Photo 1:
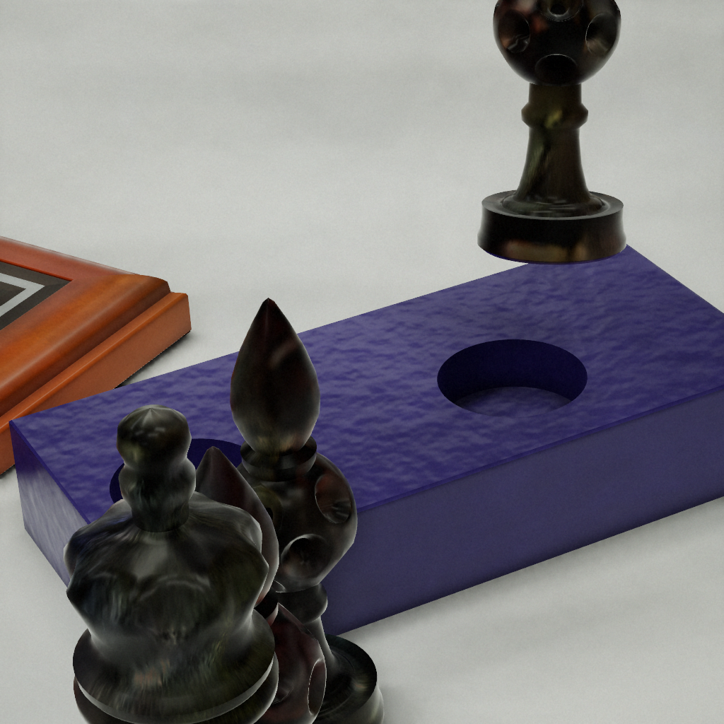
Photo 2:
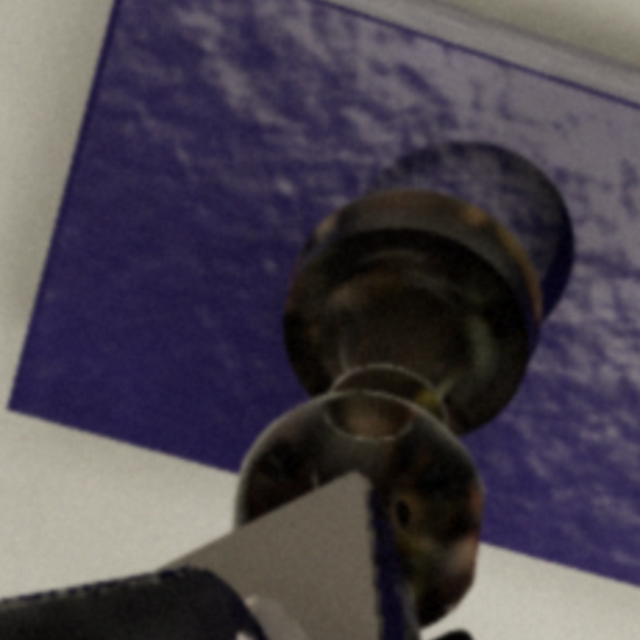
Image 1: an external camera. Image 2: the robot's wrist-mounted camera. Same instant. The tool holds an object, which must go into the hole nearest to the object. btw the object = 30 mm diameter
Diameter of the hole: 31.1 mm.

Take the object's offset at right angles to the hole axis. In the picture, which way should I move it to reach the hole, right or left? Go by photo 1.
left
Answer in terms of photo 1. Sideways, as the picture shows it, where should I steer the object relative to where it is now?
Further left
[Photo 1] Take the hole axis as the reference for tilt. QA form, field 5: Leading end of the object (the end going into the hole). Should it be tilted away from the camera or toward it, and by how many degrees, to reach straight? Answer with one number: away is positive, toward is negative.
14°
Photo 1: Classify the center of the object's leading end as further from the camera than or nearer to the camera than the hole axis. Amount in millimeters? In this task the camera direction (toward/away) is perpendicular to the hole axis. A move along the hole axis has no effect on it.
Further, 3 mm
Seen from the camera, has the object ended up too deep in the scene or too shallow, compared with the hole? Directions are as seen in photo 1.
Too deep
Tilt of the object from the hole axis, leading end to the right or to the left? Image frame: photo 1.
Left
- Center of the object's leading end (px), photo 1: [551, 248]
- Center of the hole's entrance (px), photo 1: [512, 377]
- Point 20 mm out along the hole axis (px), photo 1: [510, 293]
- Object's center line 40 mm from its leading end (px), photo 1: [557, 51]
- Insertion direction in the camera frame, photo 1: [0.05, 0.86, 0.51]
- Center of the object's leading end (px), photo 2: [416, 301]
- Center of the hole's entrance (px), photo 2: [458, 254]
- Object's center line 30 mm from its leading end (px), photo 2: [374, 437]
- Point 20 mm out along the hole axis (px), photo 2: [472, 309]
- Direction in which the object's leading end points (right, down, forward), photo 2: [0.18, -0.57, 0.80]
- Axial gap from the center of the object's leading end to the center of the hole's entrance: 29 mm
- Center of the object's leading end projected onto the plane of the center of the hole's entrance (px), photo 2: [402, 223]
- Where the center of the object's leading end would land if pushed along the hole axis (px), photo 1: [552, 369]
